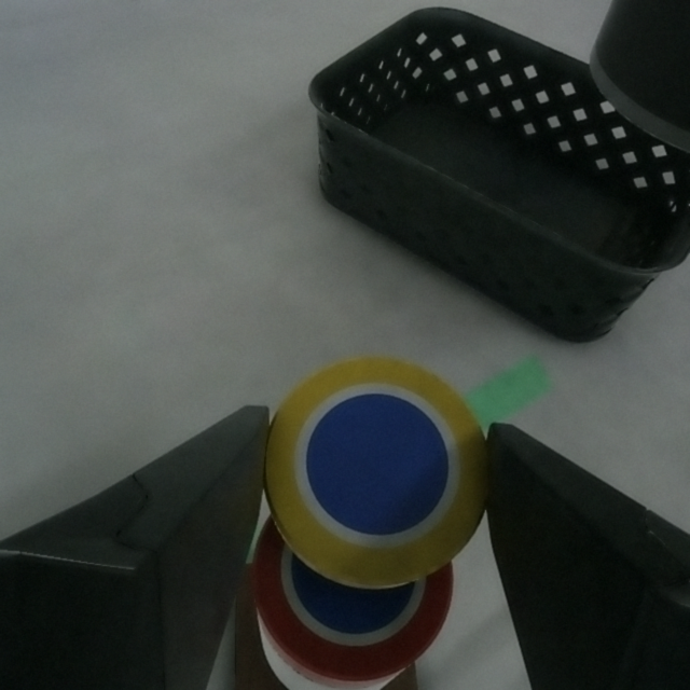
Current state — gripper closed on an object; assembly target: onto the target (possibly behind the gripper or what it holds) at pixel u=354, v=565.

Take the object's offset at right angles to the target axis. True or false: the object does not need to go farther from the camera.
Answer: True
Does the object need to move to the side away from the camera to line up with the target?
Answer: No
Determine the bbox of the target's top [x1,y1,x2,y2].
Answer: [251, 471, 454, 680]
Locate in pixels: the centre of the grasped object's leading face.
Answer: (371, 477)
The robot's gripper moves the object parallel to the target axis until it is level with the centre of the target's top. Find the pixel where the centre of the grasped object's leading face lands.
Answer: (363, 501)
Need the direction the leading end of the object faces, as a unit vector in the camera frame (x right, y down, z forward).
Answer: [-0.05, 0.42, 0.91]
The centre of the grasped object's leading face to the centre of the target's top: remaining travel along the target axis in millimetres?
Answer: 13.2 mm
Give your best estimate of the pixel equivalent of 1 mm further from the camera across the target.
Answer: 5.1
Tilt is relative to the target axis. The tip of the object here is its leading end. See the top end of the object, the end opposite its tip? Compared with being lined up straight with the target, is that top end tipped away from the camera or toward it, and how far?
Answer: Toward the camera, 11 degrees.
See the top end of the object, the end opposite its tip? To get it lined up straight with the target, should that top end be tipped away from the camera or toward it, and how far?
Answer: Away from the camera, 11 degrees.
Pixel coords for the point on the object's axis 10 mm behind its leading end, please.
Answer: (376, 464)
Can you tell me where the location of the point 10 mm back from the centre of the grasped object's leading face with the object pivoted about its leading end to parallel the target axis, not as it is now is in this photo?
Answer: (377, 455)
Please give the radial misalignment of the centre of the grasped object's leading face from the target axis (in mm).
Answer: 13.5 mm
